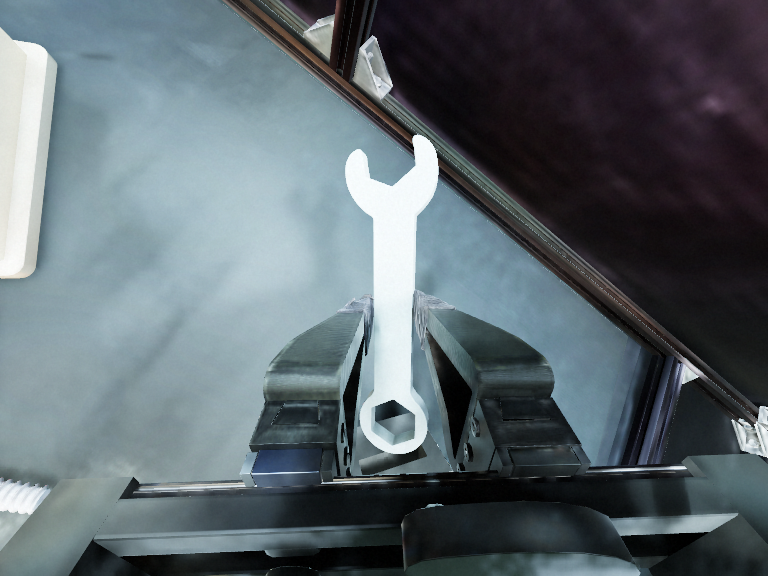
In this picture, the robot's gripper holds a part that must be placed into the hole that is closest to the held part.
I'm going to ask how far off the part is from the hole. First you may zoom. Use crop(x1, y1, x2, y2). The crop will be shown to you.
crop(240, 256, 560, 576)
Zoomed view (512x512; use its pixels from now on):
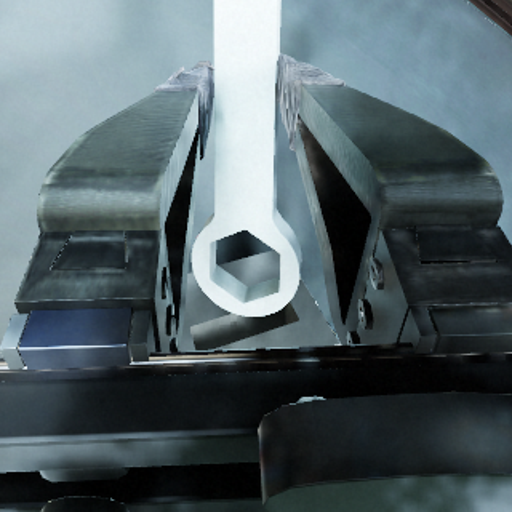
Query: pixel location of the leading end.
(246, 307)
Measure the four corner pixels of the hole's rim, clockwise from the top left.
(189, 327), (287, 296), (300, 320), (197, 354)
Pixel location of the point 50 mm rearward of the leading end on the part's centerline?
(247, 174)
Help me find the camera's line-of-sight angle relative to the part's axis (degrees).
51 degrees
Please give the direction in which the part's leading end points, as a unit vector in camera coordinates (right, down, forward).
[0.00, 0.99, 0.17]
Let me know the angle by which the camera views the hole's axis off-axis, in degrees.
38 degrees
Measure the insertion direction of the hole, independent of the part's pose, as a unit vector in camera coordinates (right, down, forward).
[0.00, 0.94, 0.35]
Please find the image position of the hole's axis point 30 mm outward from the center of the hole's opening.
(246, 259)
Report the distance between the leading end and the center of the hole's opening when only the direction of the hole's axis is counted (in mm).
8.4 mm
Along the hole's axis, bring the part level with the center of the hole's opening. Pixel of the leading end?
(245, 324)
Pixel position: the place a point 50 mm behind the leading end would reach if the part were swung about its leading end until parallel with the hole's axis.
(248, 190)
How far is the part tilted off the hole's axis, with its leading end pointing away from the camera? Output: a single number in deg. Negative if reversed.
-11
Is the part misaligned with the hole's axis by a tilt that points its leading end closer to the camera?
Yes
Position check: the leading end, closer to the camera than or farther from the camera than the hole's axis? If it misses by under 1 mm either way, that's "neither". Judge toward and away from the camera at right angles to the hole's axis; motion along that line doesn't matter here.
neither
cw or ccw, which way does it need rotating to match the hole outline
ccw
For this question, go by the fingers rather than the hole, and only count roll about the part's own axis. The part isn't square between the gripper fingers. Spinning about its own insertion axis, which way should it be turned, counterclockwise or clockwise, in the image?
counterclockwise
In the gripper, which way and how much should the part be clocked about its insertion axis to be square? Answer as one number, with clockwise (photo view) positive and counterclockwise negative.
-15°
